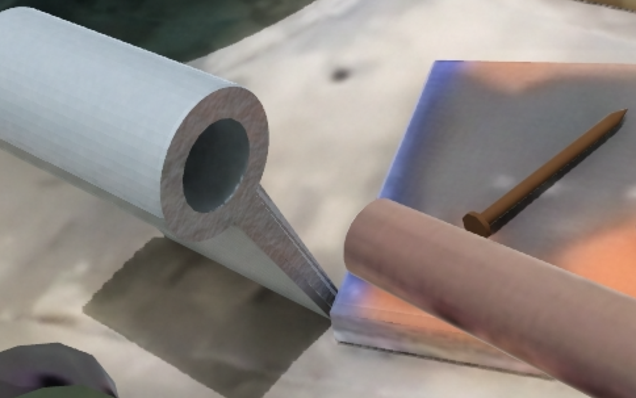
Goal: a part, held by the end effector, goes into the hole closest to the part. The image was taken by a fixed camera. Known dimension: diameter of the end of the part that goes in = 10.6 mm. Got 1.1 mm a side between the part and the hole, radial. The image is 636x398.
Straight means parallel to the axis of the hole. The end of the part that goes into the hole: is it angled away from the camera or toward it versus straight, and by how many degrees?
Away from the camera, 4°

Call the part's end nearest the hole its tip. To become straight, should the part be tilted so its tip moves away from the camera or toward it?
It should be tilted so its tip moves toward the camera.

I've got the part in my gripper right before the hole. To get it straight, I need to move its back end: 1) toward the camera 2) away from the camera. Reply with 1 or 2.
2
